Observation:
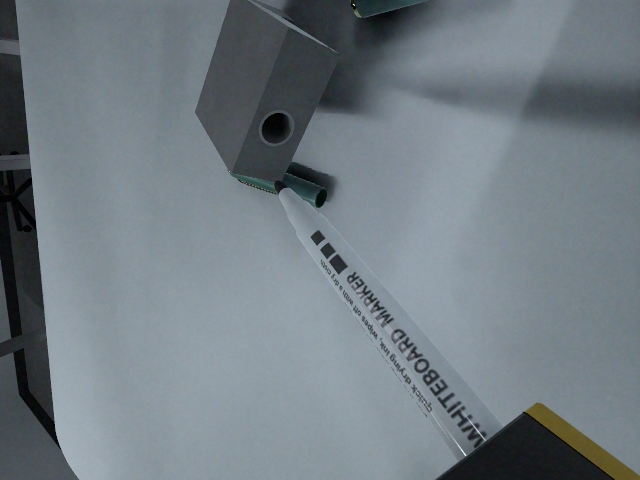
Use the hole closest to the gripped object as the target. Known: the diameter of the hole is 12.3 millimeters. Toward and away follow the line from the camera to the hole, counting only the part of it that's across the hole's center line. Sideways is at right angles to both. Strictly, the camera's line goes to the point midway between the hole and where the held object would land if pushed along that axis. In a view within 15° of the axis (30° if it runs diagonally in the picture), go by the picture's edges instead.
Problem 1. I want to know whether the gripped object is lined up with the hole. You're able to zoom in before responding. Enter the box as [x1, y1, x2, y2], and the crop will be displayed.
[210, 90, 420, 300]
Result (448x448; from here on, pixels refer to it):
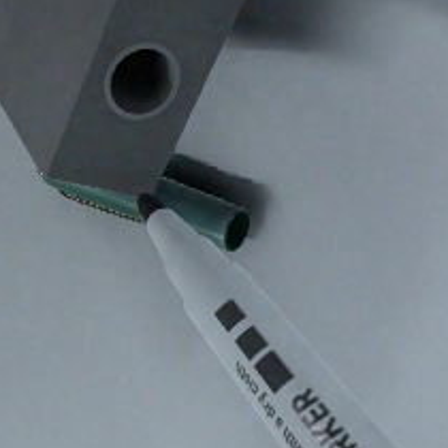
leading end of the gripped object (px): (140,196)
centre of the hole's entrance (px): (142,82)
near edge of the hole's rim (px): (124,57)
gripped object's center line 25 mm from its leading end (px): (203,275)
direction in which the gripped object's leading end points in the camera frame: [-0.48, -0.61, 0.63]
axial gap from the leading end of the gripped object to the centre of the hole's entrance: 9.9 mm
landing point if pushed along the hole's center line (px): (121,168)
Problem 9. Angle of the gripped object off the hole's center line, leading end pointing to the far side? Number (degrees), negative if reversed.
-0.9
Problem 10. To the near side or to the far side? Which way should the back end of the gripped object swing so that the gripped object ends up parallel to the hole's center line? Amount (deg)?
near side, 0.9°
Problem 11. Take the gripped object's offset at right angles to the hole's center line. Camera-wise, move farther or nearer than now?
Nearer
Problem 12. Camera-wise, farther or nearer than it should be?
Farther
